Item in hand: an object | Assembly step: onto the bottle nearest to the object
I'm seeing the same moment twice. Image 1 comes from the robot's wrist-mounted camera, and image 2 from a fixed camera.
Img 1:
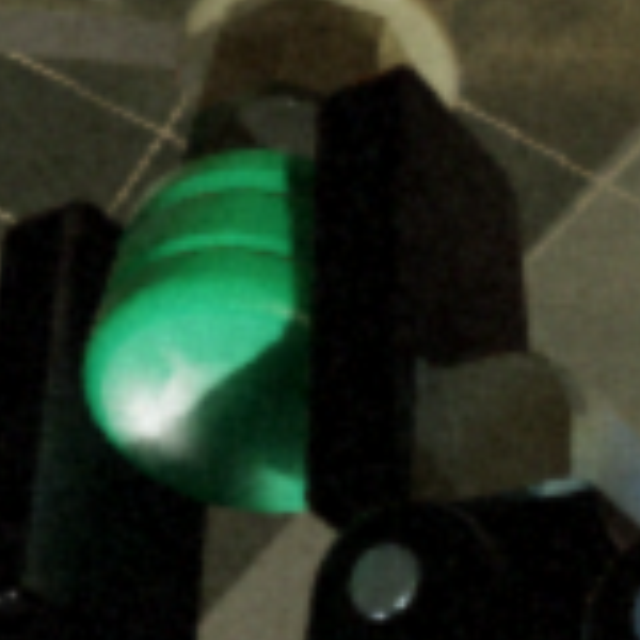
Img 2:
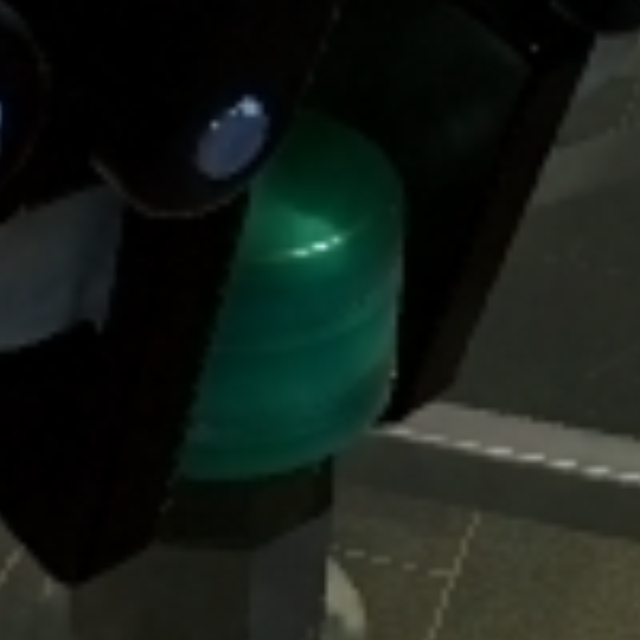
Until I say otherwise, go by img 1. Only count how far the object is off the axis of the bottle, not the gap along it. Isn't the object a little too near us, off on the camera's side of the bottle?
No

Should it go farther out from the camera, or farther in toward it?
Farther in toward the camera, 1.7 mm.
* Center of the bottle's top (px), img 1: [292, 178]
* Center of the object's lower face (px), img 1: [275, 267]
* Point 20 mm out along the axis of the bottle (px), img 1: [255, 338]
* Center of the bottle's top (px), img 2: [206, 466]
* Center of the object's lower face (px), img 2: [215, 372]
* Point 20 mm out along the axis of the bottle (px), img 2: [217, 239]
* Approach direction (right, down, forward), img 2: [-0.07, 0.89, 0.46]
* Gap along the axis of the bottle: 0.0097 m
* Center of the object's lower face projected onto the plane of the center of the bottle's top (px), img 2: [210, 480]
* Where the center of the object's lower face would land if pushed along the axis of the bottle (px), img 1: [292, 193]
